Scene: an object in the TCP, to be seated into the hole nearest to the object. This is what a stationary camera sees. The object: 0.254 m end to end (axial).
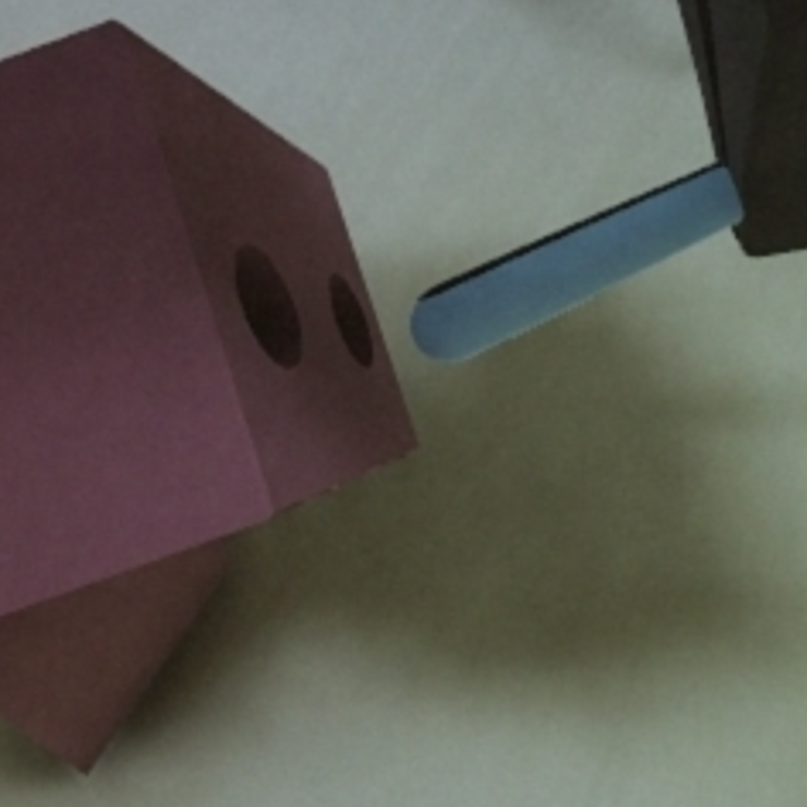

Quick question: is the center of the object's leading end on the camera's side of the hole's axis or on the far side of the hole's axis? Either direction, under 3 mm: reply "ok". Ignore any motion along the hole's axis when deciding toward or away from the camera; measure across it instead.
Far side
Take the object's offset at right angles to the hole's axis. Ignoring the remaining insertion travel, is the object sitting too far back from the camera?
Yes.
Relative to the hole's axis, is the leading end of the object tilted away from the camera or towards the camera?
Away
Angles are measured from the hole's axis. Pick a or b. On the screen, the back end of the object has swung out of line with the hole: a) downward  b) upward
b
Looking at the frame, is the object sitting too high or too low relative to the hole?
Too low
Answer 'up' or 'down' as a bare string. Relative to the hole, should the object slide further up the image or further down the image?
up
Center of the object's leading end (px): (415, 339)
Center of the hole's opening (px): (351, 320)
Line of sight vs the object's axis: 71°
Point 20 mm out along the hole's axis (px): (469, 278)
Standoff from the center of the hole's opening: 8 mm
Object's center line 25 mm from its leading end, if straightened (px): (557, 288)
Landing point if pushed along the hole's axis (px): (372, 355)
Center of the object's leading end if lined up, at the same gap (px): (396, 304)
